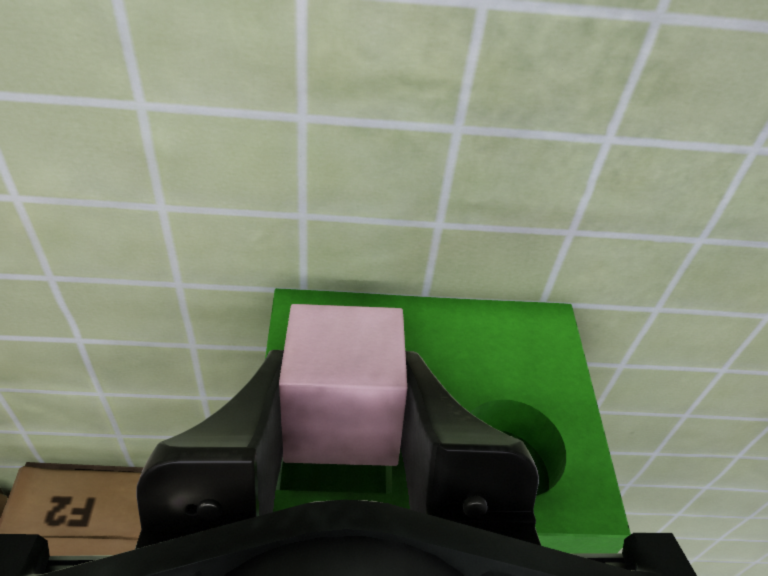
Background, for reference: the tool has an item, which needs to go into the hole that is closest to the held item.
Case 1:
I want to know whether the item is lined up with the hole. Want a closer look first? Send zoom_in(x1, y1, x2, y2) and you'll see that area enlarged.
zoom_in(230, 286, 520, 576)
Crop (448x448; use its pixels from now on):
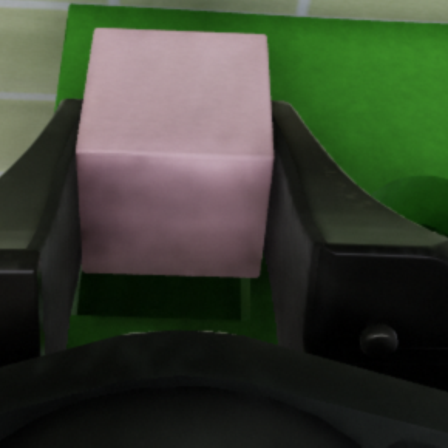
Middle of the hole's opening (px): x=164, y=236
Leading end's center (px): x=174, y=208
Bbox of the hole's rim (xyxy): [68, 160, 250, 320]
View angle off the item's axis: 41°
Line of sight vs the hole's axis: 29°
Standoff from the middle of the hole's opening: 4.9 mm
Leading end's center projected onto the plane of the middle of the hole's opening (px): x=173, y=220

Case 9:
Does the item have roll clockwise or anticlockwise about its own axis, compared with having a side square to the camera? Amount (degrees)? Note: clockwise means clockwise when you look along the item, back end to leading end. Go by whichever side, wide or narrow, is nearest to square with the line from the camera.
0°

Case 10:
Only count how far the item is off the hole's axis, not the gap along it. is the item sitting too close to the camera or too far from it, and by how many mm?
too far from the camera, 4.0 mm

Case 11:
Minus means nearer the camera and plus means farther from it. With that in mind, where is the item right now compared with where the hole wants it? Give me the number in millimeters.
+4.0 mm

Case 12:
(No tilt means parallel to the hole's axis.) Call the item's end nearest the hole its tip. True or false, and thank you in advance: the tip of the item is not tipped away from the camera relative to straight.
True

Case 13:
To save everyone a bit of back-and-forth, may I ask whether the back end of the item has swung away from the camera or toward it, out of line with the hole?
Away

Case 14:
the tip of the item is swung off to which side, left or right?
right

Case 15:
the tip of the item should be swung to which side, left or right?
left
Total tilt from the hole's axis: 10°
